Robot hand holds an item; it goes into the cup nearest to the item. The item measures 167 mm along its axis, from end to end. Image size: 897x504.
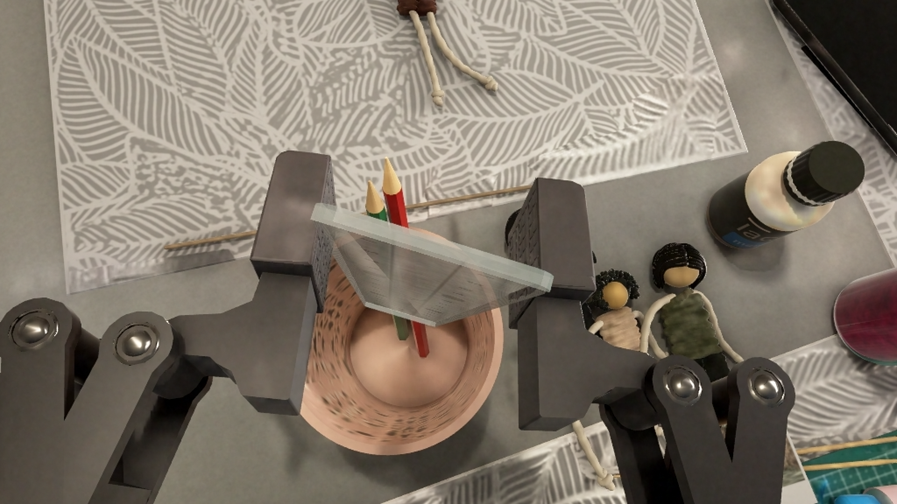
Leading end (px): (400, 314)
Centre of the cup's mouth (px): (389, 335)
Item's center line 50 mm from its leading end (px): (404, 307)
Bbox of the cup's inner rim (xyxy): [283, 235, 494, 446]
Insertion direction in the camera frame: [0.00, 0.21, 0.98]
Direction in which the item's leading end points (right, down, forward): [-0.11, 0.16, 0.98]
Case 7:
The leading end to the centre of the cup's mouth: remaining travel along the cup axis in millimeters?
Unclear when looking along the axis: probably 0 to 12 mm. A look from the side would settle it.
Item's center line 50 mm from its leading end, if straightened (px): (387, 299)
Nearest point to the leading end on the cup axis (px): (389, 335)
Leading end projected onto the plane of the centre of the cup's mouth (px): (400, 315)
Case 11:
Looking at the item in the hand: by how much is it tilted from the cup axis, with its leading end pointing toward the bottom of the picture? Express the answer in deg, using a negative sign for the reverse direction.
-3
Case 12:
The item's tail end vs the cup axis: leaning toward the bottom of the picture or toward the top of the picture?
Down
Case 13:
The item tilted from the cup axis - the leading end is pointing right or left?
Left
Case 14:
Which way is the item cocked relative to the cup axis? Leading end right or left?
Left
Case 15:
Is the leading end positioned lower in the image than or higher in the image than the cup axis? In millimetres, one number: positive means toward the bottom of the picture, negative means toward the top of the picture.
-8.2
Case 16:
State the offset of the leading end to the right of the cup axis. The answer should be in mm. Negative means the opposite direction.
4.5
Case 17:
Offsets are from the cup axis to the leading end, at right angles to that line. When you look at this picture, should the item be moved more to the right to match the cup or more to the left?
left
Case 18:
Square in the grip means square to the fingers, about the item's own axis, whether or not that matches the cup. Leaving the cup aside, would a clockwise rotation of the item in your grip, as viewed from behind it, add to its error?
Yes
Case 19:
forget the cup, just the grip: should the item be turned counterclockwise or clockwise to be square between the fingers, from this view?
counterclockwise
